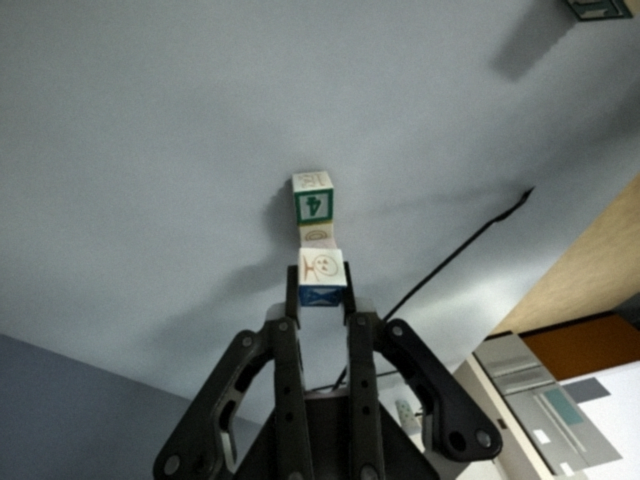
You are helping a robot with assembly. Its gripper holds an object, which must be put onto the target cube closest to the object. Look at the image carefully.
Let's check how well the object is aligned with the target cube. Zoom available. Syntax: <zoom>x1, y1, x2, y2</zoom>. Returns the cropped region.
<zoom>260, 200, 370, 310</zoom>
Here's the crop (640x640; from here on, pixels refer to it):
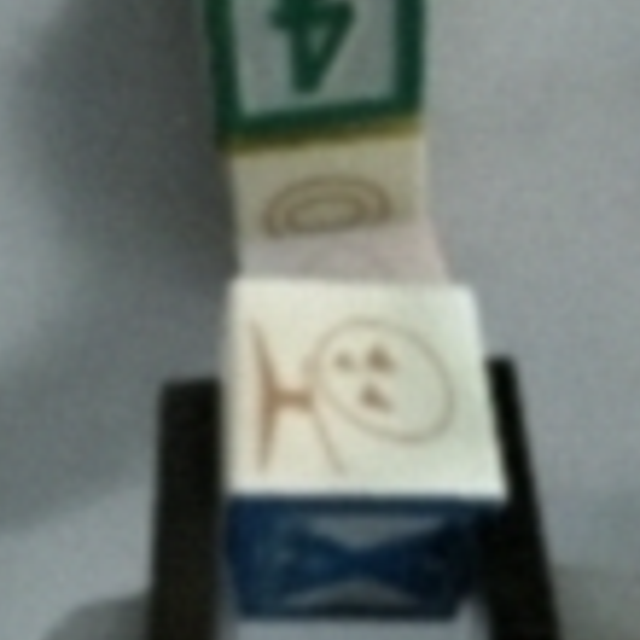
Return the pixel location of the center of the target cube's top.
(328, 186)
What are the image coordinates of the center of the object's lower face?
(338, 351)
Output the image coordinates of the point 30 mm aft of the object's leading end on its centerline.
(351, 563)
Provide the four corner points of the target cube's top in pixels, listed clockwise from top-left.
(223, 158), (427, 131), (425, 213), (233, 239)
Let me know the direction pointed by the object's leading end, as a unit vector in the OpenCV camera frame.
[-0.06, -0.73, 0.68]
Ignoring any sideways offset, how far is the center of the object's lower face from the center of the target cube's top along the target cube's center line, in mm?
33 mm
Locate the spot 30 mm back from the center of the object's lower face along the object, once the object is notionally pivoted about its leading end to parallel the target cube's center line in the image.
(383, 548)
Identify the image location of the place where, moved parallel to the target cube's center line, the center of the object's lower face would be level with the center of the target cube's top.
(301, 191)
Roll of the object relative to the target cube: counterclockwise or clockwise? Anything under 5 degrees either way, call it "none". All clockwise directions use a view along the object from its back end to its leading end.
clockwise
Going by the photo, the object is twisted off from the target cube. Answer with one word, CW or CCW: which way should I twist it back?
CCW
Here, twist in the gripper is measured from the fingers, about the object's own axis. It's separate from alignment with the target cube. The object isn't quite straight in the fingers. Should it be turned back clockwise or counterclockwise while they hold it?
It should be turned back counterclockwise, 9 degrees.
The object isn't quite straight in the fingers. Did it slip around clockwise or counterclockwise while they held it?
It slipped around clockwise, 9 degrees.
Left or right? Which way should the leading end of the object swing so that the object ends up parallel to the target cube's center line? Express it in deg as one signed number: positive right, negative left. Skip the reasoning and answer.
-7
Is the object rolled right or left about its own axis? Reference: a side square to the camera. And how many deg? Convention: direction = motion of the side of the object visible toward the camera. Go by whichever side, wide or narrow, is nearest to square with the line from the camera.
right, 9 degrees
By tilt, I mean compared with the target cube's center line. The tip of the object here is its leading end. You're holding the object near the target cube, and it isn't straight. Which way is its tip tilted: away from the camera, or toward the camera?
toward
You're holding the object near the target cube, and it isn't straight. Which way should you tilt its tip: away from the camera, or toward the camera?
away
